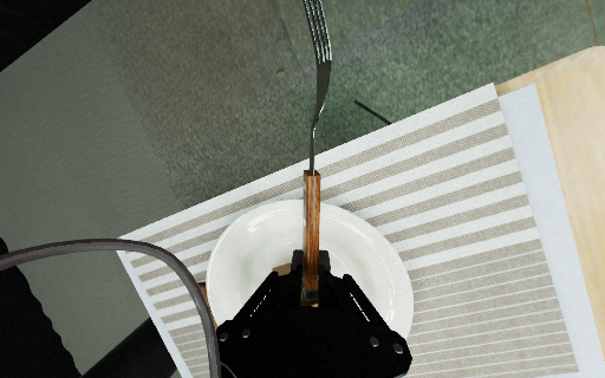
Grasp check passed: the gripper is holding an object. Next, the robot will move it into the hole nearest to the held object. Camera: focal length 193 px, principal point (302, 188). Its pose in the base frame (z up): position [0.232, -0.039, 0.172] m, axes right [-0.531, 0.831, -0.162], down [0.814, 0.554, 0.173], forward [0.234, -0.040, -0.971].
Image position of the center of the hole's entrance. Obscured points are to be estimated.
(311, 291)
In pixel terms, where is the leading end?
(310, 285)
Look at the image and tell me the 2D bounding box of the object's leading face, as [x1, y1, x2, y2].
[304, 278, 316, 293]
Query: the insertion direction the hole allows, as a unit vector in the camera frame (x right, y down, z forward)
[0.21, 0.97, 0.14]
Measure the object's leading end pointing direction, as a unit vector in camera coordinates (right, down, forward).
[0.00, 0.91, 0.41]
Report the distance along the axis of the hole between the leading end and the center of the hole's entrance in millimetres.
4 mm
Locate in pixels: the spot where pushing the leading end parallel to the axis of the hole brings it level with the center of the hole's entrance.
(311, 289)
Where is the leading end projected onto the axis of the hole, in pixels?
(310, 287)
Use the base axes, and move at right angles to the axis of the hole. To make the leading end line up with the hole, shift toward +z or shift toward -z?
+z
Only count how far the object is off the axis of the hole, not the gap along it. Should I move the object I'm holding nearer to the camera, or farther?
I should move it nearer.
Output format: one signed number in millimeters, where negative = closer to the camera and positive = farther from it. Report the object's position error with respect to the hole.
3
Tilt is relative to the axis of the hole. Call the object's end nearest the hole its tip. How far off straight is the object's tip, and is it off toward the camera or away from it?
18°, away from the camera
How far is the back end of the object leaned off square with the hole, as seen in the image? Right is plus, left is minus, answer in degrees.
10°
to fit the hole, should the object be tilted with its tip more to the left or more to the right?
right
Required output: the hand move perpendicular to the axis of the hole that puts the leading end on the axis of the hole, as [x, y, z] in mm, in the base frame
[-0.3, 0.3, 2.6]
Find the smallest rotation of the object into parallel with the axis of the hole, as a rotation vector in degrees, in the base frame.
[10, -10, 14]
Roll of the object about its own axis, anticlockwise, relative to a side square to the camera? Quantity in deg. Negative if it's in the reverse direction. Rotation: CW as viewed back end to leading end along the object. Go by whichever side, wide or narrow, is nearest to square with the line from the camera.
16
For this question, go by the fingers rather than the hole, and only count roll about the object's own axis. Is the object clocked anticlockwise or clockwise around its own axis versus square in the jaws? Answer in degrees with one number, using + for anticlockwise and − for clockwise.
16
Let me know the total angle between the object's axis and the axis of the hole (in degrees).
20°
